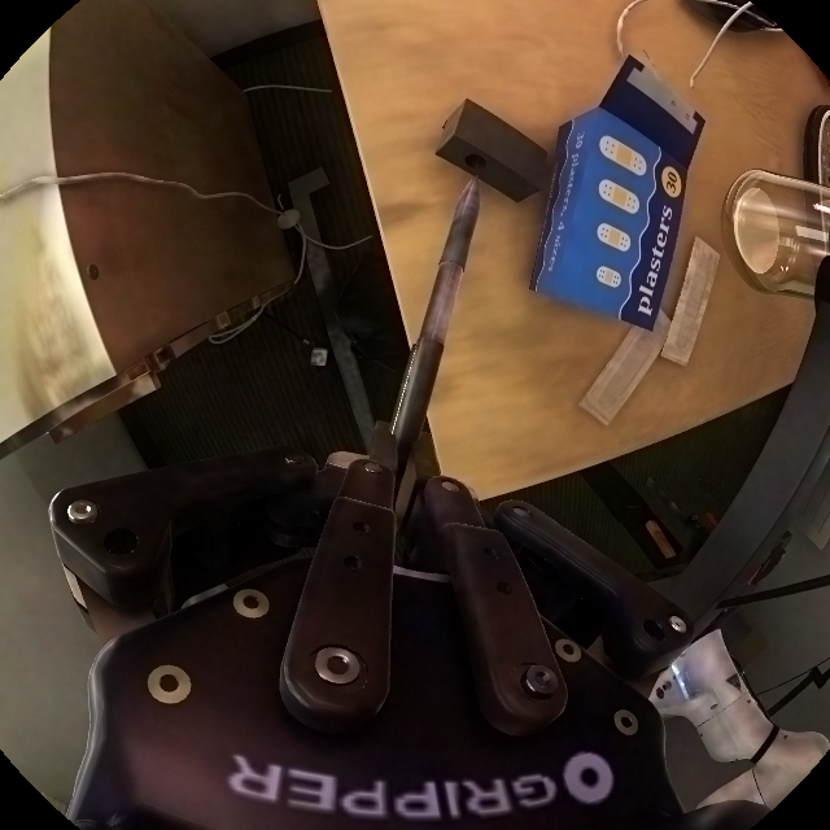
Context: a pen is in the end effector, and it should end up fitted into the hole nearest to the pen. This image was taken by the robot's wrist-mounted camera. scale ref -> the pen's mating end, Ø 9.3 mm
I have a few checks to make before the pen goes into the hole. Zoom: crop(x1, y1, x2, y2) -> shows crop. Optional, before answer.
crop(400, 120, 530, 250)
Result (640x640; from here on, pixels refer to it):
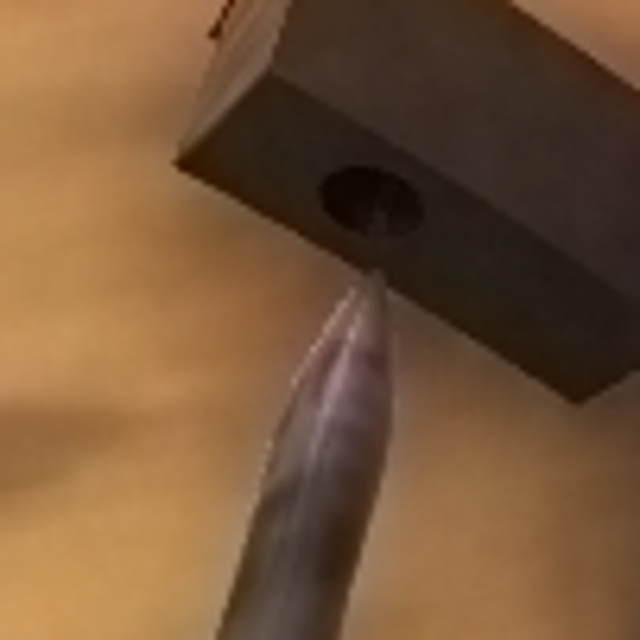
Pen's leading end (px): x=377, y=274
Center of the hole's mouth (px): x=372, y=202
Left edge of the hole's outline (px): x=318, y=188
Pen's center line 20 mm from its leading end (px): x=334, y=432
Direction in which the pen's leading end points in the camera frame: [0.26, -0.96, 0.10]
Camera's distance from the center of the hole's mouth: 17.8 cm
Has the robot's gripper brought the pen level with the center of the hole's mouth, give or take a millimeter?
No
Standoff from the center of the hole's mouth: 8.7 mm
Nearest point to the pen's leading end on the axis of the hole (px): x=354, y=267
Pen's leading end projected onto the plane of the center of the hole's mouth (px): x=394, y=209
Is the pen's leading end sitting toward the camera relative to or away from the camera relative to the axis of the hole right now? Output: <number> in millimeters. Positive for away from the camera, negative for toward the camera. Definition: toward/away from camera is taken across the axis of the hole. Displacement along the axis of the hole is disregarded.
0.1
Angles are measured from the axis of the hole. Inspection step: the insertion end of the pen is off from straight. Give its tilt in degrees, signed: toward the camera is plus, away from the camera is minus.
-3.1°
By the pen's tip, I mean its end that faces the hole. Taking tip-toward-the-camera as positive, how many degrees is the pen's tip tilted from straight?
-3.1 degrees
